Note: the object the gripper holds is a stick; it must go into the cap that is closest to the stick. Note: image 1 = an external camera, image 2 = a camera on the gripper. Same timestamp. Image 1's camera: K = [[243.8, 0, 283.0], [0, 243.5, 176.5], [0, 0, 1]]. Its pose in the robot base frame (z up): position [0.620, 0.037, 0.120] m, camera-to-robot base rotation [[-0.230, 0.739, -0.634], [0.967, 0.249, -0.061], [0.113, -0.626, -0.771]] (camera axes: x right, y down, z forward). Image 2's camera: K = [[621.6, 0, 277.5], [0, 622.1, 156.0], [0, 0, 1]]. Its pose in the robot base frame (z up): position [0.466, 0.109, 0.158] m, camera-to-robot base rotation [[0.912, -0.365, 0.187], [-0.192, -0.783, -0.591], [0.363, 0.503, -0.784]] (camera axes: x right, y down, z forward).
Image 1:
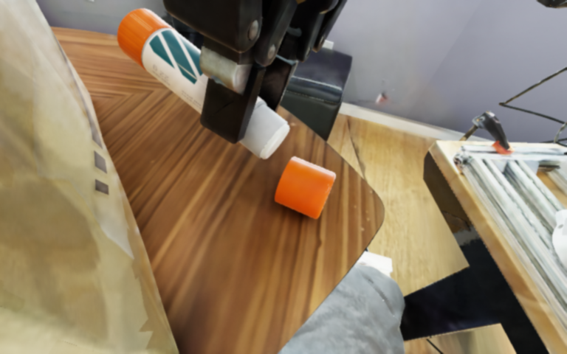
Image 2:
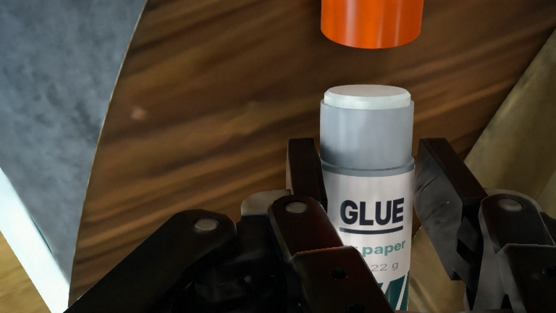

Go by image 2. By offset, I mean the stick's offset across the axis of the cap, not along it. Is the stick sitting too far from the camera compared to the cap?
No

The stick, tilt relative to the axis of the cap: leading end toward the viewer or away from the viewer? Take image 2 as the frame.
away

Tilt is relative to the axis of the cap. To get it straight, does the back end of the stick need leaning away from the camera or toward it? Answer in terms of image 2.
Away from the camera

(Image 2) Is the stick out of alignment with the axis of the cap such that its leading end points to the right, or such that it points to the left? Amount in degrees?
left, 2°
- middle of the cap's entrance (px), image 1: (285, 179)
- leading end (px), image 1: (278, 144)
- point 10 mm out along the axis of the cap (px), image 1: (268, 172)
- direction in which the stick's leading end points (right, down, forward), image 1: [0.78, 0.62, -0.02]
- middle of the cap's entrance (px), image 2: (370, 29)
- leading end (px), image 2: (367, 89)
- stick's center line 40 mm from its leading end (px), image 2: (363, 232)
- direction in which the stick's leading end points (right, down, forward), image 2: [-0.01, -0.97, -0.26]
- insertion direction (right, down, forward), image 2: [-0.02, -0.84, -0.55]
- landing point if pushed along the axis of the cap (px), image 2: (369, 54)
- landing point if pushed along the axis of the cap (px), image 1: (294, 150)

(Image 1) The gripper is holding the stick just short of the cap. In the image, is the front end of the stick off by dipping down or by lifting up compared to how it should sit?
down
